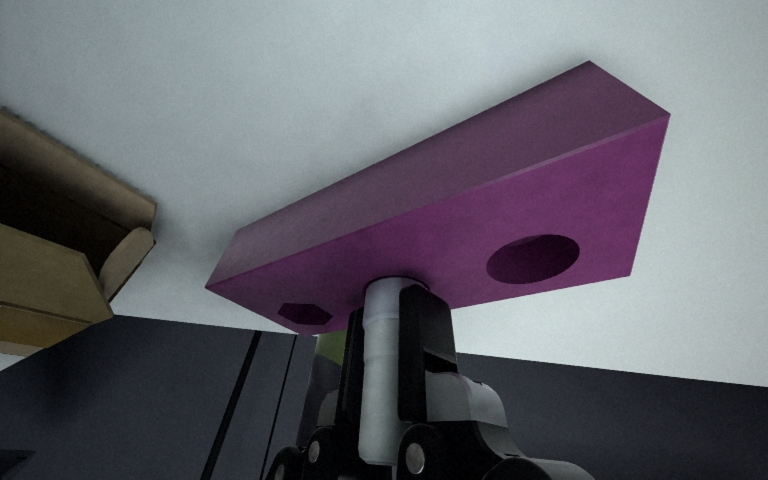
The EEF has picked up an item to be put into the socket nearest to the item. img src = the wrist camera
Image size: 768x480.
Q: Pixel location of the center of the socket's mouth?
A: (396, 293)

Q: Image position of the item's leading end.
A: (397, 293)

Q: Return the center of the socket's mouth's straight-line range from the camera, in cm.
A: 11.1 cm

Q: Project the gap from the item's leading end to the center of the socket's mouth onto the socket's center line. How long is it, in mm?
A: 2.5 mm

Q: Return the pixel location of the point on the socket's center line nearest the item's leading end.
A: (396, 299)

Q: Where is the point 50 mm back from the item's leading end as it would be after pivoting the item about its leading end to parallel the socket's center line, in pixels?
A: (395, 457)

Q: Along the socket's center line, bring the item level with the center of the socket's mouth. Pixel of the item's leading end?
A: (397, 288)

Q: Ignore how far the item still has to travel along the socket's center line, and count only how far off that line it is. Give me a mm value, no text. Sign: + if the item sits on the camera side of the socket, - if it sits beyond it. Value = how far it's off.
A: 4.5

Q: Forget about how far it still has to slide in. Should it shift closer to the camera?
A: No

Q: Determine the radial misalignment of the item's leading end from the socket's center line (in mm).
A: 4.6 mm
